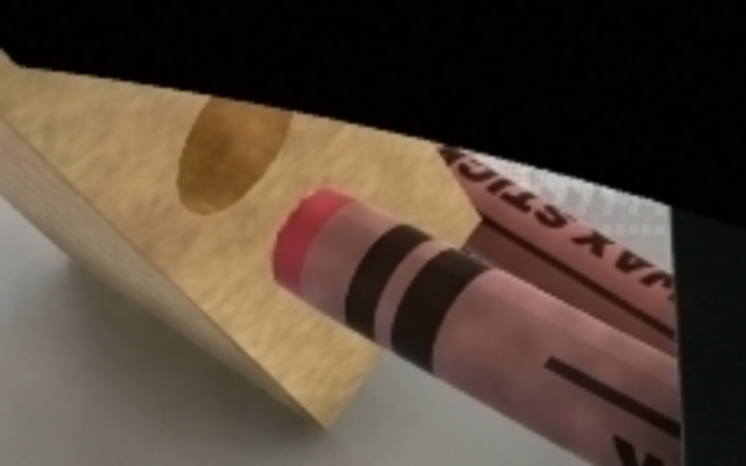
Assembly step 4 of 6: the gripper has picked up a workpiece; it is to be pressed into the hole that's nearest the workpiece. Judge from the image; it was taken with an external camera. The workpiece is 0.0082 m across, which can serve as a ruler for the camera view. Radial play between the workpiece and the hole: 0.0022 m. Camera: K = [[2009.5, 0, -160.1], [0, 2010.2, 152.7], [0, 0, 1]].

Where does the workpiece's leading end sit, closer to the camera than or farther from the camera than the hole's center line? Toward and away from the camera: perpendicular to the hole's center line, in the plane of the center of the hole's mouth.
Farther

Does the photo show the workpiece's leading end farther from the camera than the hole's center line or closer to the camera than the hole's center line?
Farther

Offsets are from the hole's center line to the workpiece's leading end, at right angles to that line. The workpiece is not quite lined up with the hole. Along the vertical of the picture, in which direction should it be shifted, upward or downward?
Upward

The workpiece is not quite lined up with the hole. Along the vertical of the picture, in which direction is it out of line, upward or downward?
Downward

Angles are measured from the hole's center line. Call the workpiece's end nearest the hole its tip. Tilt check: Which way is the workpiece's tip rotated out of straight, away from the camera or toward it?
The tip is rotated 2° away from the camera.

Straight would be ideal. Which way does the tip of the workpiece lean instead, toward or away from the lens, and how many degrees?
Away from the lens, 2°

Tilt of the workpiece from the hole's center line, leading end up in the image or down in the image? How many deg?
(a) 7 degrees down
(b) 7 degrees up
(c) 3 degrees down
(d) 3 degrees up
c

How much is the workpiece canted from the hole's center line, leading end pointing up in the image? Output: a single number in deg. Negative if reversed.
-3
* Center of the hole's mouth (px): (237, 137)
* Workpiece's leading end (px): (303, 236)
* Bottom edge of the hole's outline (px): (191, 213)
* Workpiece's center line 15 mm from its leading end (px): (484, 333)
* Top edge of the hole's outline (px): (284, 61)
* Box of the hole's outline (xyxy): [177, 58, 295, 215]
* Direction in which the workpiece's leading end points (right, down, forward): [-0.64, -0.40, 0.65]
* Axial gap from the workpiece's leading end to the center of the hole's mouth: 7.1 mm
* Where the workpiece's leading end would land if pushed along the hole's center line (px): (228, 190)
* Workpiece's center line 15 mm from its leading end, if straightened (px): (480, 344)
